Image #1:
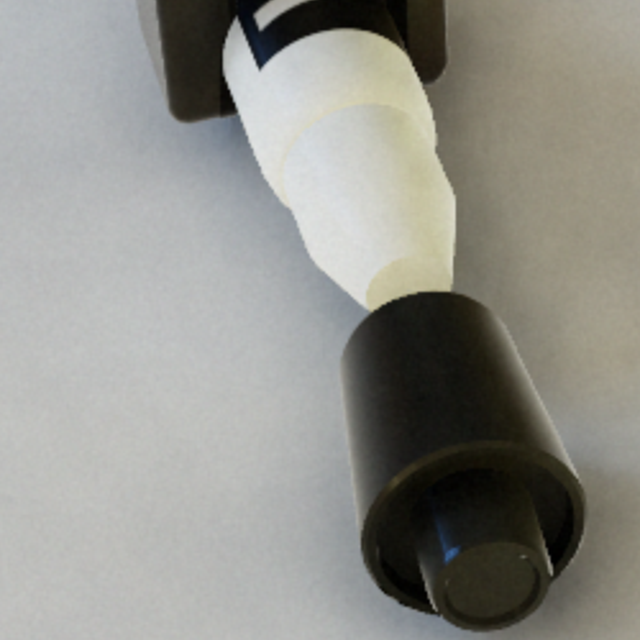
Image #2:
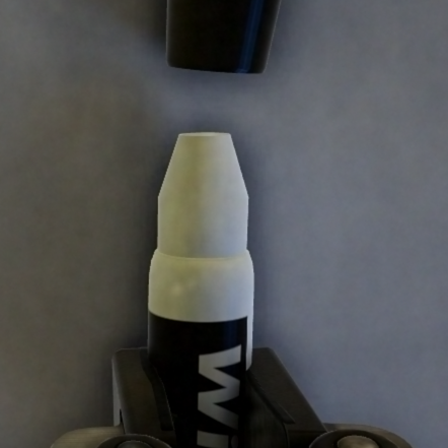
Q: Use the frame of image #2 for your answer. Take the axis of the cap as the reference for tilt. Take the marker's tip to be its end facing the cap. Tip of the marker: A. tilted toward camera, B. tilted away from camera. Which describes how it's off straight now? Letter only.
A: B
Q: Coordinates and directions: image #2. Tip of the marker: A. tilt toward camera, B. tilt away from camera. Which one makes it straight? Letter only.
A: A
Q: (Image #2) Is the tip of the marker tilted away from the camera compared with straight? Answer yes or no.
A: yes
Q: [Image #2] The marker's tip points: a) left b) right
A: a
